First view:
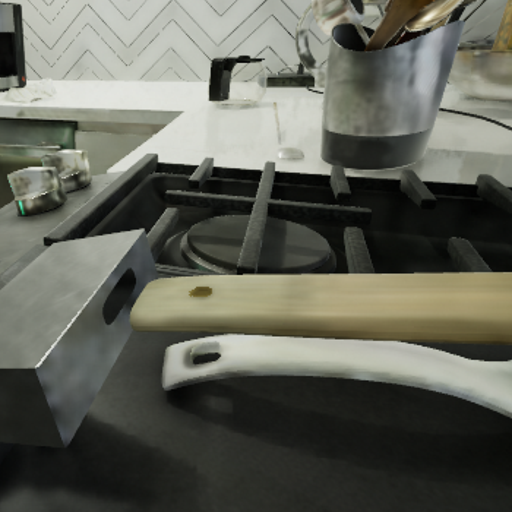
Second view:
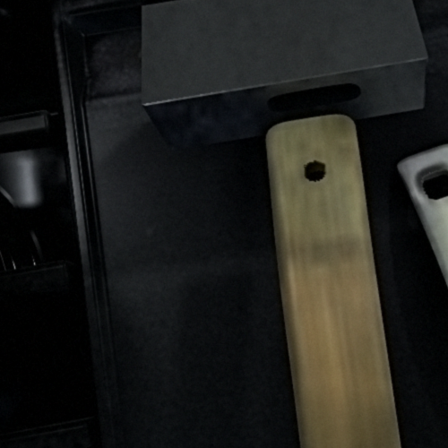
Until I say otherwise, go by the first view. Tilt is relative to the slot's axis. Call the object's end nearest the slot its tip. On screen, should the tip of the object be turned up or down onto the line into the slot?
down

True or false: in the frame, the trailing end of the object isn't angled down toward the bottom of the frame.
False

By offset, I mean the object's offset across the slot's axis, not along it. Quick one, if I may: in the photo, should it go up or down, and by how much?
Up, 3.2 mm

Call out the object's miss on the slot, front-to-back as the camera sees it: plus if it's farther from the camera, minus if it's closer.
-1.2 mm

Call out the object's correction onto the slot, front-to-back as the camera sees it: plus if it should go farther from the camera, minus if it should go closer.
+1.2 mm

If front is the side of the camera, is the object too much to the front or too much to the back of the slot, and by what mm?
Too much to the front, 1.2 mm.
